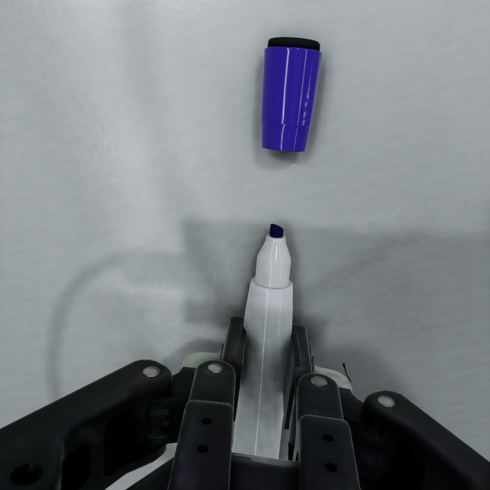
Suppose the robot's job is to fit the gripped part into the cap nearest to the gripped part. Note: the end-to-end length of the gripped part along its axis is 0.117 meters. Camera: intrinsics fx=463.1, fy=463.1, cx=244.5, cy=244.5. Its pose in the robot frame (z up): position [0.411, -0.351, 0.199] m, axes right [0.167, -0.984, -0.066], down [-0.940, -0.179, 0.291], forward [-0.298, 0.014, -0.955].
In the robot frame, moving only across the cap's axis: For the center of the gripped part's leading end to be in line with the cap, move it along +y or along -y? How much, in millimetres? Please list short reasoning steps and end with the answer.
Move right ≈ 0.1 mm, along [0.09, -1.00, 0.02]
Move to the far side ≈ -1.9 mm, along [0.00, -0.02, -1.00]
y: 0.1 × -1.0 + -1.9 × -0.02 = -0.1 mm
=> -y, 0.1 mm

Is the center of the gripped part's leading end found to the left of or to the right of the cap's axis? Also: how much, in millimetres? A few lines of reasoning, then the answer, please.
Leading end at (275, 223), cap at (283, 149)
Gap along the axis ≈ 25.6 mm
Pushed straight in, it lands at (283, 148)
Its miss has a component of 0.3 px left
Scale that way ≈ 3.06 px/mm
Offset = 0.3 / 3.06 = 0.1 mm
=> left, 0.1 mm

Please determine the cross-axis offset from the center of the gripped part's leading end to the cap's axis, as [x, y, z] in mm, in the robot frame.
[0.0, -0.1, 1.9]

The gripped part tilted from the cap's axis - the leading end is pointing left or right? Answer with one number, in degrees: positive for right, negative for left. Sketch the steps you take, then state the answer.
Leading end at (275, 223)
50 mm back along its center line: (263, 352)
If it were straight, that would be at (263, 351)
The difference has a component of 0.7 px right
At about 2.66 px/mm, that's 0.7 / 2.66 = 0.3 mm
Its tail end leans asin(0.3 / 50) = 0° that way
=> 0

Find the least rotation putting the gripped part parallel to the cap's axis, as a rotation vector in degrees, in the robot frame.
[0, -1, 0]
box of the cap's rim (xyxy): [264, 146, 302, 151]
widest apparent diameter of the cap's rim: 38 px
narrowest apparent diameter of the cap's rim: 3 px
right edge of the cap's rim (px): (302, 150)
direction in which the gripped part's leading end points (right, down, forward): [0.07, -0.96, -0.27]
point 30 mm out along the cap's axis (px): (274, 237)
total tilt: 1°
